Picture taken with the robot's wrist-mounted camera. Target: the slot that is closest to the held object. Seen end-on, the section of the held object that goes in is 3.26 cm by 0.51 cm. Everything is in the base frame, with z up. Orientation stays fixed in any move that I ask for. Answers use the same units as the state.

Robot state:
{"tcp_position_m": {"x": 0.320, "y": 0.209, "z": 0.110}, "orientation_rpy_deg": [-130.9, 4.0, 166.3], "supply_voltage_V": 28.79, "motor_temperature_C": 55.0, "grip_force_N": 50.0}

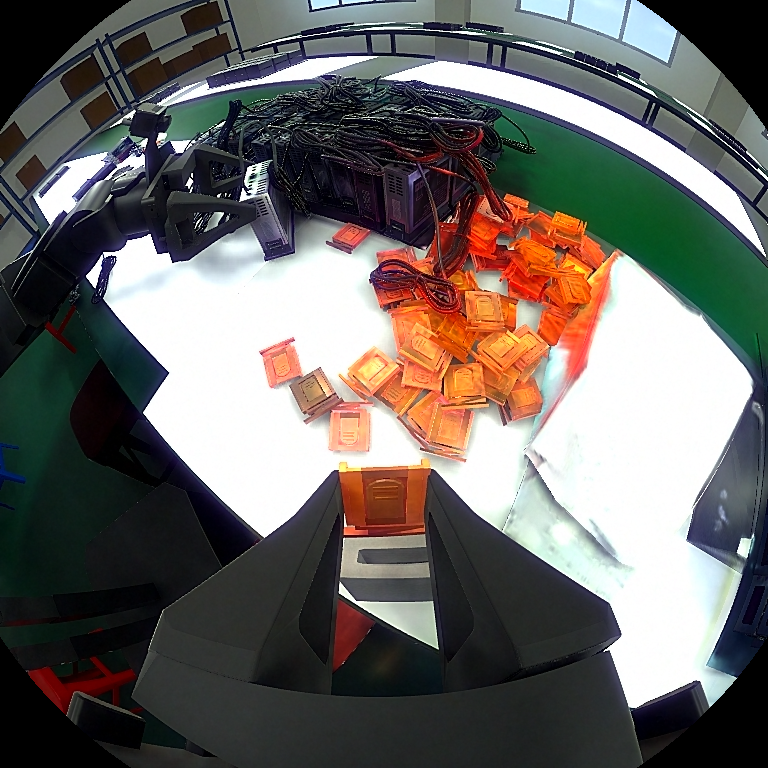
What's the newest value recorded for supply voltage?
28.79 V
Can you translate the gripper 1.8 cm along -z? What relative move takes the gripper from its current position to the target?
{"x": 0.000, "y": 0.000, "z": -0.018}
